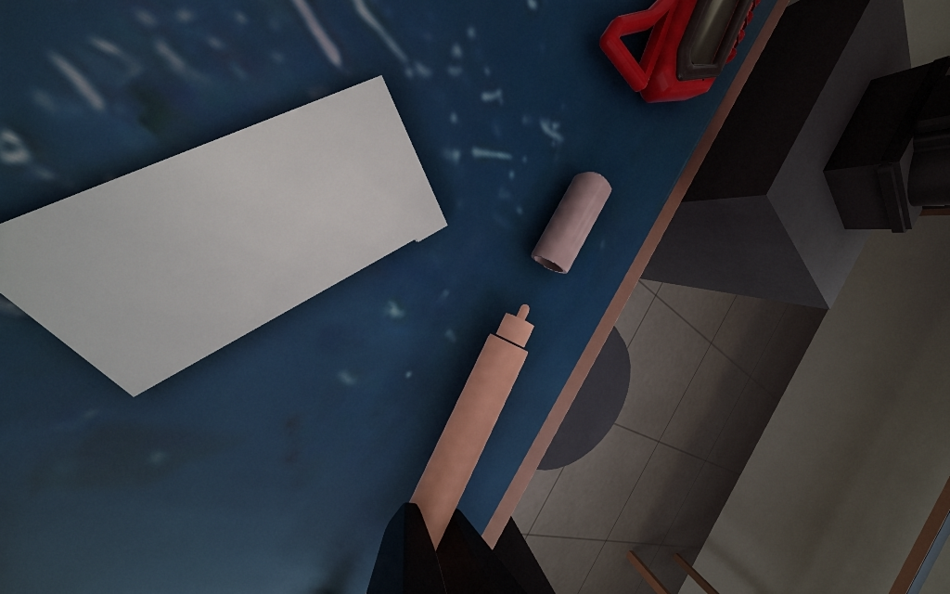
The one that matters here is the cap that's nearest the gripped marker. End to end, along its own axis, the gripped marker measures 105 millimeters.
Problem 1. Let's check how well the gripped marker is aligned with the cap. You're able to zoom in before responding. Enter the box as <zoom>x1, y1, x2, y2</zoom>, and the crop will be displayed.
<zoom>400, 210, 610, 420</zoom>
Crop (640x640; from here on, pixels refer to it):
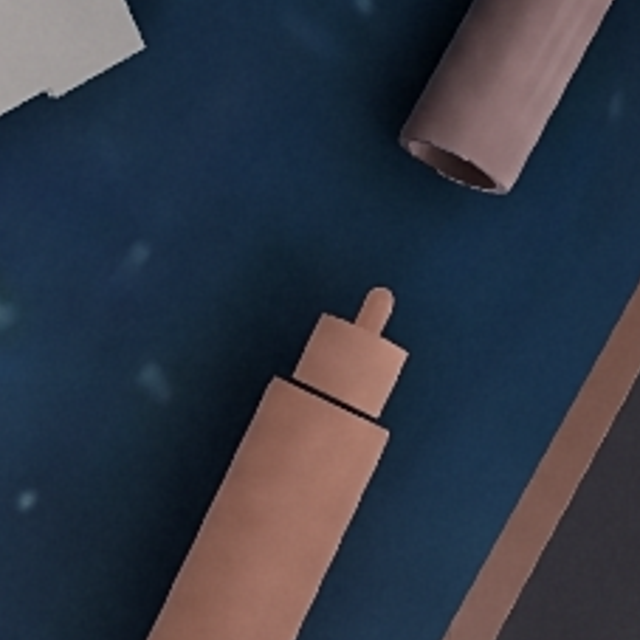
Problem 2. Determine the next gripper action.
Swing the gripped marker's back end 3 degrees left and 4 degrees to the far side, pivoting on its leading end. Move the gripped marker 4 mm to the far side. Then slide it straight in.
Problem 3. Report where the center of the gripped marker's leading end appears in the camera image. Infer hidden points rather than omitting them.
(385, 288)
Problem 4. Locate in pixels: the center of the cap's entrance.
(452, 165)
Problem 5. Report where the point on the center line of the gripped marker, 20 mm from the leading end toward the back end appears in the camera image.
(295, 479)
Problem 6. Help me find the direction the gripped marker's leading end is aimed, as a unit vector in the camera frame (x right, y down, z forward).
[0.44, -0.89, 0.09]
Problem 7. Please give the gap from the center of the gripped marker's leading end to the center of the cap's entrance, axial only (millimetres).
14
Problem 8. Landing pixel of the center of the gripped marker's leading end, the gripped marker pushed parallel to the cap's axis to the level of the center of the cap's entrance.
(457, 157)
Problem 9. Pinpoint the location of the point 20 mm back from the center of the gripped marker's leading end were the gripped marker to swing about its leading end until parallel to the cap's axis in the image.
(285, 471)
